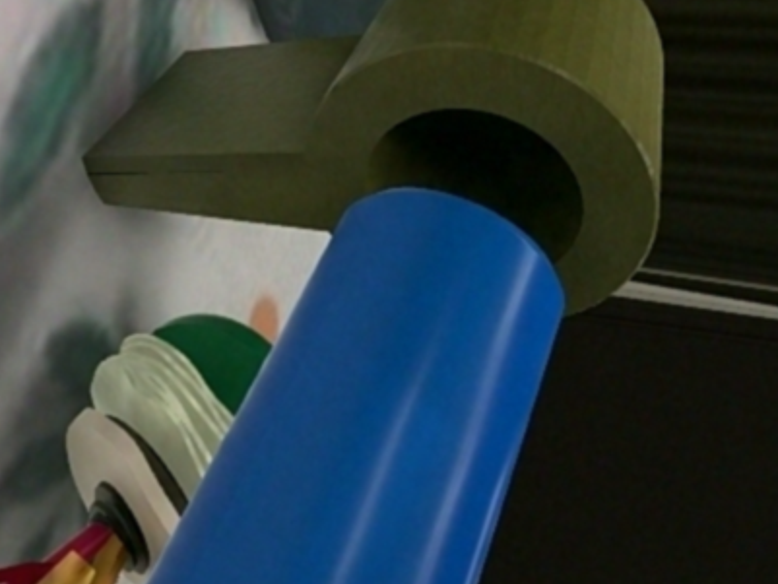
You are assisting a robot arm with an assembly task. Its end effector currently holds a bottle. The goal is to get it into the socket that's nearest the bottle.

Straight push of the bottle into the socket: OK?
Not yet. Tilt the bottle's tail end 5° right and 16° towards the camera, pivoting on its leading end. Then guide it straight in.
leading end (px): (454, 254)
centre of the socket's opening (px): (470, 201)
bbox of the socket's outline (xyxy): [365, 108, 583, 281]
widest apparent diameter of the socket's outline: 223 px
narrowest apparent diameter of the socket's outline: 166 px
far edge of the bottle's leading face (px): (441, 301)
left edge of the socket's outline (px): (365, 167)
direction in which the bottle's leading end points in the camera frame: [0.40, -0.72, 0.56]
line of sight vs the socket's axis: 42°
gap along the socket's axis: 12.1 mm
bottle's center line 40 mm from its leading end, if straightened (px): (376, 499)
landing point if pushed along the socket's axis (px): (470, 203)
